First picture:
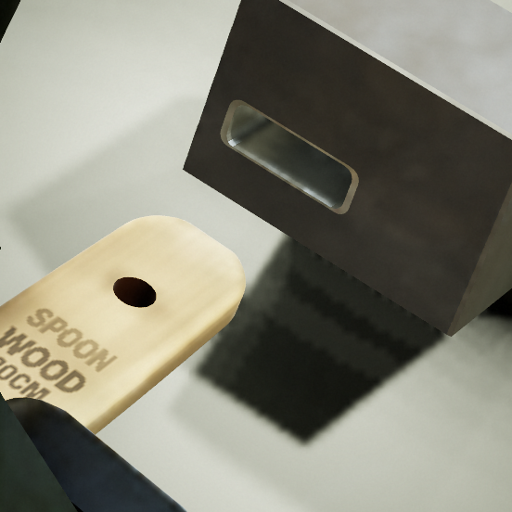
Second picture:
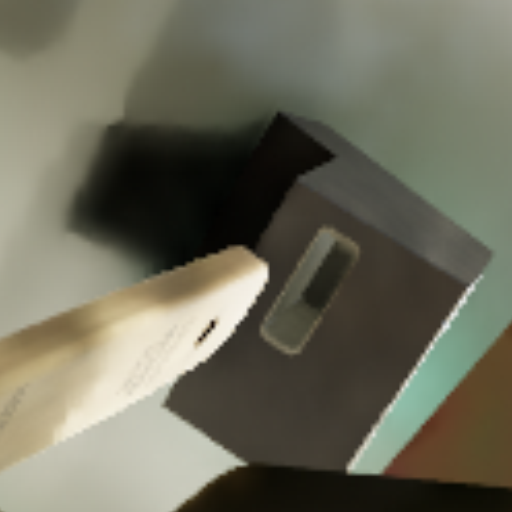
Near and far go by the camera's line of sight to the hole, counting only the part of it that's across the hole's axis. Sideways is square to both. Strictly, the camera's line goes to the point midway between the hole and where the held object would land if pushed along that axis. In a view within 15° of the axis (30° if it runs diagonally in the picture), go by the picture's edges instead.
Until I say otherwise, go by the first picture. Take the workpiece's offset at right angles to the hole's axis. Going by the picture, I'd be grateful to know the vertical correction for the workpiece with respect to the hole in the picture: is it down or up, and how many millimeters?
Up, 5.8 mm
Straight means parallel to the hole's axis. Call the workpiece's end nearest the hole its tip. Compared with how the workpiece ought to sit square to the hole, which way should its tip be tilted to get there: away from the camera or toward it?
Away from the camera
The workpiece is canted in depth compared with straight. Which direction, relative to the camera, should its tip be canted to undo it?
Away from the camera
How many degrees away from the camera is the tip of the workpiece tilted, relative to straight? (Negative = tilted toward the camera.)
-2°
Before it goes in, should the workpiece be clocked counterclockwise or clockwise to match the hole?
counterclockwise
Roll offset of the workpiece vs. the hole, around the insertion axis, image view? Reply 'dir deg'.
cw 3
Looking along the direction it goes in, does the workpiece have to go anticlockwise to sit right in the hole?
Yes
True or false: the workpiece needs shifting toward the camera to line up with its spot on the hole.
True
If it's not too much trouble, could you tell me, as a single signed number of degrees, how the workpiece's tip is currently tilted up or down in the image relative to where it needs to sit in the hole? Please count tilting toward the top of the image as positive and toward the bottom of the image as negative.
+3°
